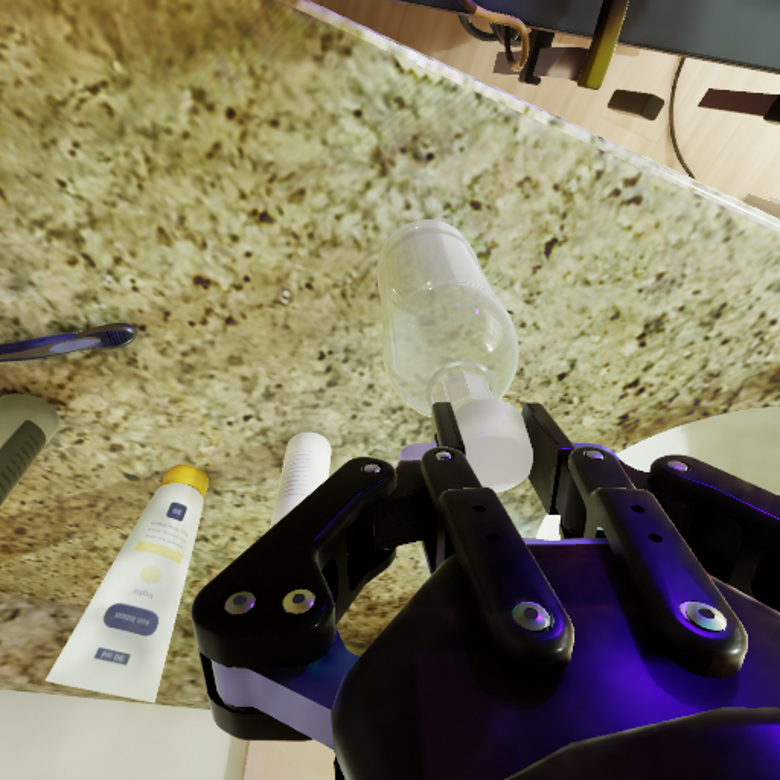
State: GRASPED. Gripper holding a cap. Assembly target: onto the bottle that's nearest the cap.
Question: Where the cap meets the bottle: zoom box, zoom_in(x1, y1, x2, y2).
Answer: zoom_in(440, 350, 600, 510)
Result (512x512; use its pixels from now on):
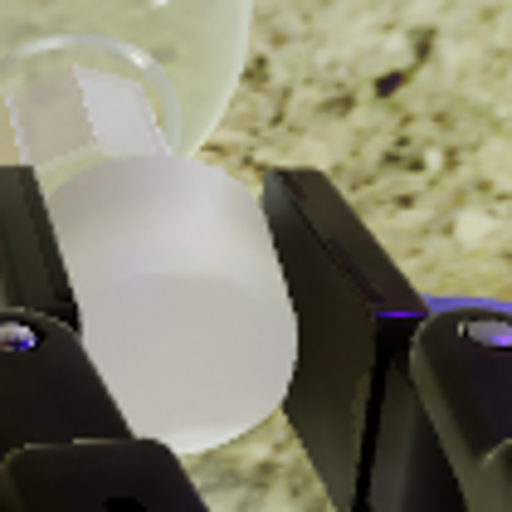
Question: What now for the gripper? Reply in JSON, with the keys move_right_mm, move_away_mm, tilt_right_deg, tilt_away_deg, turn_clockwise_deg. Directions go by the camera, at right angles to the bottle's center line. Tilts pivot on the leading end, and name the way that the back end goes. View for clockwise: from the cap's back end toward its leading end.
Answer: {"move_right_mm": -4.2, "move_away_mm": -2.6, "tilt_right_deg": 4, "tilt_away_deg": 1, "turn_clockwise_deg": 0}
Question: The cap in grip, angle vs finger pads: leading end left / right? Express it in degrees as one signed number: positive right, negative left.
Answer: +1
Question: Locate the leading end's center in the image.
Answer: (142, 253)
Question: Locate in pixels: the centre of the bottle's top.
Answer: (93, 222)
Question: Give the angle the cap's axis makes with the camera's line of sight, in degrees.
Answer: 41°
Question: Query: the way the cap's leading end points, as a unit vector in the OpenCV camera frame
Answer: [0.02, -0.58, 0.81]
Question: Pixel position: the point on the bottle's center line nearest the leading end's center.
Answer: (100, 246)
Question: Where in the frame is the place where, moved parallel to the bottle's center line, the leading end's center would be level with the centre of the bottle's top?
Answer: (134, 229)
